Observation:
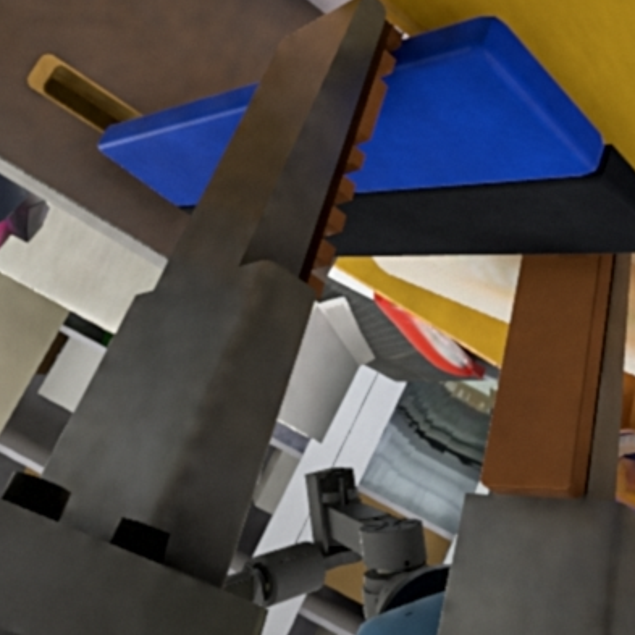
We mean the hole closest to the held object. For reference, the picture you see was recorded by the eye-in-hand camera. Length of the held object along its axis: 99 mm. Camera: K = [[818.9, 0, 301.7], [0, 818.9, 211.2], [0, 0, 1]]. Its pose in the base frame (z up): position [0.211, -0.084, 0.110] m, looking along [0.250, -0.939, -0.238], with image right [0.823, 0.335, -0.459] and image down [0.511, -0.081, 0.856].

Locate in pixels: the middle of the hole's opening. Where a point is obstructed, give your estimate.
[147, 140]
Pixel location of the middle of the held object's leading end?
[187, 201]
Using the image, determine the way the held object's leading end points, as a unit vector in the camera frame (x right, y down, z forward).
[-0.62, 0.04, 0.78]
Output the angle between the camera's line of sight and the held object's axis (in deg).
30.8 degrees
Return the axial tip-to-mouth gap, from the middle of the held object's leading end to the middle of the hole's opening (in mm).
10.6 mm
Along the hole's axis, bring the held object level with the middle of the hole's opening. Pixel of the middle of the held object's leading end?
[173, 203]
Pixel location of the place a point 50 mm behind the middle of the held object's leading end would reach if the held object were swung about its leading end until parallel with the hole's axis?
[278, 187]
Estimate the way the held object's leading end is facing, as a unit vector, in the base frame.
[-0.30, -0.94, 0.14]
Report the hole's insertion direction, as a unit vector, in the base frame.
[-0.10, -1.00, 0.00]
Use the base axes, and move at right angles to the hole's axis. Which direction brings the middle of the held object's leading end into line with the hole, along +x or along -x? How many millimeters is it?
-x, 12.3 mm
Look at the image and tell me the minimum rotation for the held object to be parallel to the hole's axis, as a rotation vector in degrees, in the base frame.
[8, -1, 12]
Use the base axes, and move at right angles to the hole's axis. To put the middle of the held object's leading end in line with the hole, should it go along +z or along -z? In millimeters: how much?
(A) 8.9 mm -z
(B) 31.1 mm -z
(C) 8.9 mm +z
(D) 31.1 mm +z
A
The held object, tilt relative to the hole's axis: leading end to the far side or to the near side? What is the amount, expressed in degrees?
Near side, 13.7 degrees
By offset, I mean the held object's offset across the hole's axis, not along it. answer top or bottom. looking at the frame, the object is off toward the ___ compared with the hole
bottom
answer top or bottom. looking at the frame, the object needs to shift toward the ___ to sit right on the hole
top
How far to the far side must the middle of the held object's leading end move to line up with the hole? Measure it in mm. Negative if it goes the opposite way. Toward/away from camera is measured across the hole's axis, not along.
-1.6
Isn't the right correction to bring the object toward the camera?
Yes
